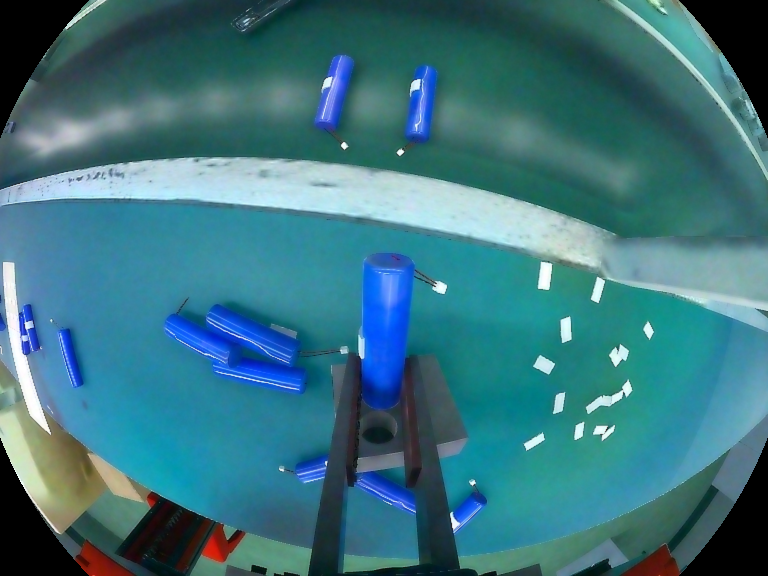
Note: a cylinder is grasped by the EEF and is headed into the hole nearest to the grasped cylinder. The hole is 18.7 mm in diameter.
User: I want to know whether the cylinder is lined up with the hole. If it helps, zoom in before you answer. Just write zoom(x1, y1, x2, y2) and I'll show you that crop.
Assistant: zoom(270, 260, 480, 470)
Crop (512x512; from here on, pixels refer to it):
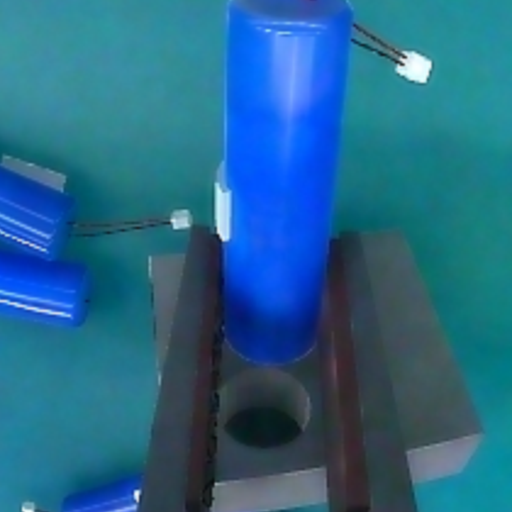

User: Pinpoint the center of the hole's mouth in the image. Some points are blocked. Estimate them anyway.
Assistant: (263, 406)

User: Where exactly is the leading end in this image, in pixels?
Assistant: (271, 333)

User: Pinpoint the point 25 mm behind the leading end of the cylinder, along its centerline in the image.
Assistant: (277, 234)

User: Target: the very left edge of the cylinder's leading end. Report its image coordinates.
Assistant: (223, 330)

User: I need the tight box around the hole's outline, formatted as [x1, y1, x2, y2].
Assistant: [216, 367, 310, 448]

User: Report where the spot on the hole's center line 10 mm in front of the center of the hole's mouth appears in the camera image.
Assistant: (264, 383)

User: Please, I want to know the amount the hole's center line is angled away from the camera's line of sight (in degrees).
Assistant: 27

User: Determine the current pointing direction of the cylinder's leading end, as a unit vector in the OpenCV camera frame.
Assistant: [-0.05, 0.91, 0.42]

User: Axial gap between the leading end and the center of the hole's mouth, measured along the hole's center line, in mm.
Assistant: 12.9 mm

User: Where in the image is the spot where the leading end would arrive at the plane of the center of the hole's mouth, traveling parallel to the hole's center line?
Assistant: (269, 366)

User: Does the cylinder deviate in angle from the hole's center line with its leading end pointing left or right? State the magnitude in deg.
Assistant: 0 degrees

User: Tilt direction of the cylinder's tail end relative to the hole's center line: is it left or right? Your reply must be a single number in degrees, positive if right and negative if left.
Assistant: 0

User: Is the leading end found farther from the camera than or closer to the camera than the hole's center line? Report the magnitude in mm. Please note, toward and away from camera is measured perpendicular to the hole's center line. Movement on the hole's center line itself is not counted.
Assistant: 9.6 mm farther

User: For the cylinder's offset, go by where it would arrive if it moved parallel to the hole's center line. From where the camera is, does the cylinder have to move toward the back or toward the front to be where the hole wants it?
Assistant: front

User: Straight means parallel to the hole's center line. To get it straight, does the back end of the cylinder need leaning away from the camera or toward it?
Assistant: Toward the camera

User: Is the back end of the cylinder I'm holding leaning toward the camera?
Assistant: No.
